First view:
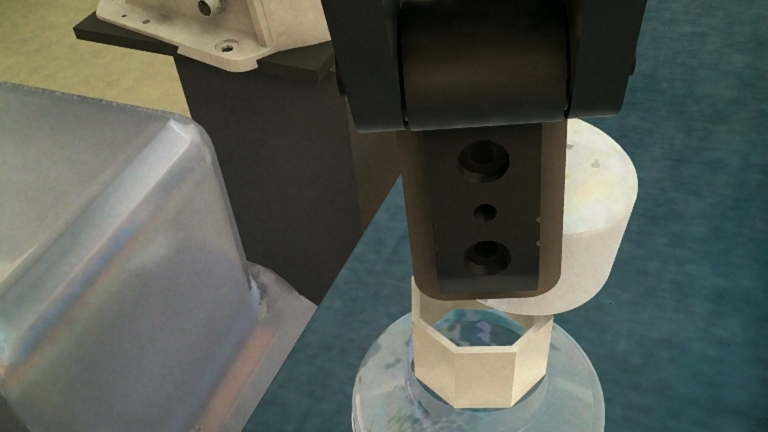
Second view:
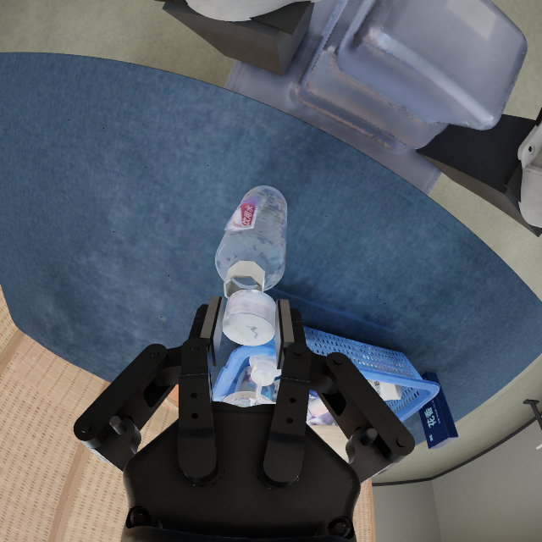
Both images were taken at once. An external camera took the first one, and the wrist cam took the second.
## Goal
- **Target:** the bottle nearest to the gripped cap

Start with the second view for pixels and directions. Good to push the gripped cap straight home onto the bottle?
Not yet. Tilt the gripped cap's back end 6 degrees to the near side, pivoting on its leading end. Shift the gripped cap 8 mm left and 7 mm to the near side. Then push it straight on.
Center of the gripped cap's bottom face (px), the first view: [520, 250]
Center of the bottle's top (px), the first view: [480, 296]
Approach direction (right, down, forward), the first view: [0.07, 0.73, 0.68]
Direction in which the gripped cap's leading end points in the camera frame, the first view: [-0.03, 0.72, 0.69]
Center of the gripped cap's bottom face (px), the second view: [251, 306]
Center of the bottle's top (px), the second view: [242, 291]
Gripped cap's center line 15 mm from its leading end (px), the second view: [249, 323]
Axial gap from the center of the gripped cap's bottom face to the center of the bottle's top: 5 mm
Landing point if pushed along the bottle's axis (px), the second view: [252, 301]
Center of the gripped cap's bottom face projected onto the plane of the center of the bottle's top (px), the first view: [518, 268]

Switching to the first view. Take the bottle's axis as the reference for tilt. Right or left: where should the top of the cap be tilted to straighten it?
left
